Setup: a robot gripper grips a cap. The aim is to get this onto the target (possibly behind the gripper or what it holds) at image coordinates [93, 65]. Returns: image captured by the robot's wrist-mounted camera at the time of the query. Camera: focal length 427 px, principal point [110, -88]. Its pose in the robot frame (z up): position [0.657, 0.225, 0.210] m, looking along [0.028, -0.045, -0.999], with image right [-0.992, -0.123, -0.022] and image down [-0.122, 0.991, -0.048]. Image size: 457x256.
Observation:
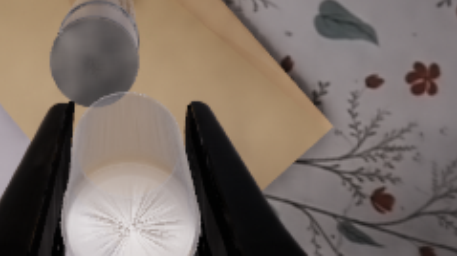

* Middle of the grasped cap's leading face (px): [127, 145]
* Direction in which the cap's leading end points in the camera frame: [0.02, -0.04, 1.00]
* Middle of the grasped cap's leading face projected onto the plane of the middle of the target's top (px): [127, 134]
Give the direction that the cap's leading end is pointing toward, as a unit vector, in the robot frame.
[0.02, -0.08, -1.00]
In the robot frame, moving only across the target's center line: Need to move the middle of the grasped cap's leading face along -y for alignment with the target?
Yes
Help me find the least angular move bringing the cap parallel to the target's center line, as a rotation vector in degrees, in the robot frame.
[5, 1, 0]
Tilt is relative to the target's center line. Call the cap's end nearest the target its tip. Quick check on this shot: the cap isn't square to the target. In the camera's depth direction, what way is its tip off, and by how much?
Toward the camera, 5°
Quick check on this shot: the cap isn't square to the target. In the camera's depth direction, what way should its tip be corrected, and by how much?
Away from the camera, 5°
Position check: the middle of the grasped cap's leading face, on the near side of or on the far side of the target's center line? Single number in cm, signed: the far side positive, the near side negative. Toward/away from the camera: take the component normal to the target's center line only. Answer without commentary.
1.63
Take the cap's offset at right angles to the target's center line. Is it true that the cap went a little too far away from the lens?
Yes
